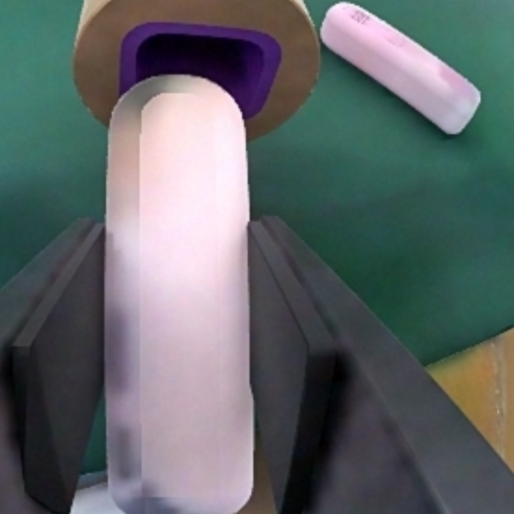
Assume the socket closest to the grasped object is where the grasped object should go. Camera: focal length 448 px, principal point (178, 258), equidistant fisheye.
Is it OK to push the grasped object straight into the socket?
No. Tilt the grasped object's back end 2° to the right and 16° toward the viewer, pivoting on its leading end. Twist it 6° clockwise, as seen from its back end. Shift the grasped object 5.6 mm to the right and 1.6 mm toward the viewer. Then push it straight in.
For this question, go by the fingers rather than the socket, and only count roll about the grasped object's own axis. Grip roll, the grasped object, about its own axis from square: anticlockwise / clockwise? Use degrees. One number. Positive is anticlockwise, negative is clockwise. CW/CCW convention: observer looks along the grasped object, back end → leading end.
-2
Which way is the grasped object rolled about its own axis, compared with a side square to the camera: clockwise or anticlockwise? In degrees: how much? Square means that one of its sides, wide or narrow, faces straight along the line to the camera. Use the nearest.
clockwise, 1°
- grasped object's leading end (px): (176, 91)
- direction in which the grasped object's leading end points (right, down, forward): [-0.01, -0.99, 0.15]
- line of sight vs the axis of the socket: 42°
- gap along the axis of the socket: 3.0 mm
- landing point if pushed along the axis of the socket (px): (175, 83)
